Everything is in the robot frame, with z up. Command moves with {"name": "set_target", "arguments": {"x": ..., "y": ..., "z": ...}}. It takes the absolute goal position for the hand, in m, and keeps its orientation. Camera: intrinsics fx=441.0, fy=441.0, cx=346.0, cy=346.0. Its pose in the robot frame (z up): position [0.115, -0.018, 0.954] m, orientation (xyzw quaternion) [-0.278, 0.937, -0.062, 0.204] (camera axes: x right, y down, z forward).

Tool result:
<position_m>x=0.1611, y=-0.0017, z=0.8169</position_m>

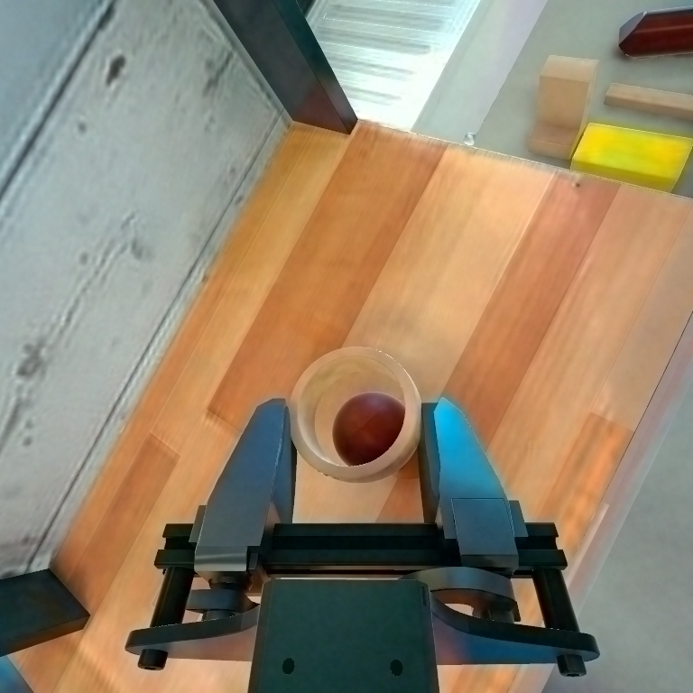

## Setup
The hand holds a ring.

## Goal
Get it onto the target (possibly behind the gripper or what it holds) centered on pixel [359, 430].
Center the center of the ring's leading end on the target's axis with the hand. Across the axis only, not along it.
{"name": "set_target", "arguments": {"x": 0.1610, "y": 0.0023, "z": 0.8169}}
